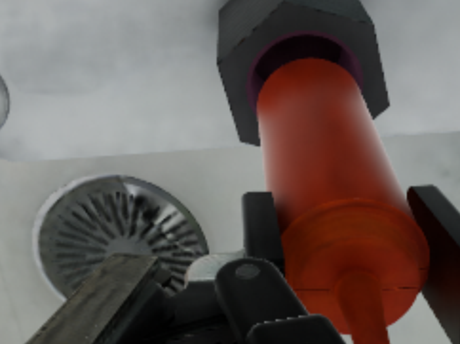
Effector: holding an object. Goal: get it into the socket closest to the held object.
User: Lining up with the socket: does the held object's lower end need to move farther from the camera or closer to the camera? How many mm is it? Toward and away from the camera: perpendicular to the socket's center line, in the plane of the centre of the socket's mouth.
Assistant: Closer, 4.1 mm

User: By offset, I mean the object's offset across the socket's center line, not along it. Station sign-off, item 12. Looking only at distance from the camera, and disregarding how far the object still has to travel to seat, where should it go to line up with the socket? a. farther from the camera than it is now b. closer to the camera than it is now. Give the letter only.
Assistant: b

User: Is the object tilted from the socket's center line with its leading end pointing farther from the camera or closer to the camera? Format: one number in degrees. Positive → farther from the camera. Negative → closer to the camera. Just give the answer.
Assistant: 0
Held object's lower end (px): (308, 105)
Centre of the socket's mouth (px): (304, 85)
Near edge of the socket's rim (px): (292, 36)
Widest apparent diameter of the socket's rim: 108 px
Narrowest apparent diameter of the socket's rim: 98 px
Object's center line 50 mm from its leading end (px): (329, 184)
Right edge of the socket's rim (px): (357, 72)
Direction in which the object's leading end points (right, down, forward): [0.01, -0.41, 0.91]
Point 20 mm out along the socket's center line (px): (310, 110)
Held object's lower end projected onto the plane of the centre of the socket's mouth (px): (306, 96)
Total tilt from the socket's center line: 0°
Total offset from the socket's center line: 4.1 mm
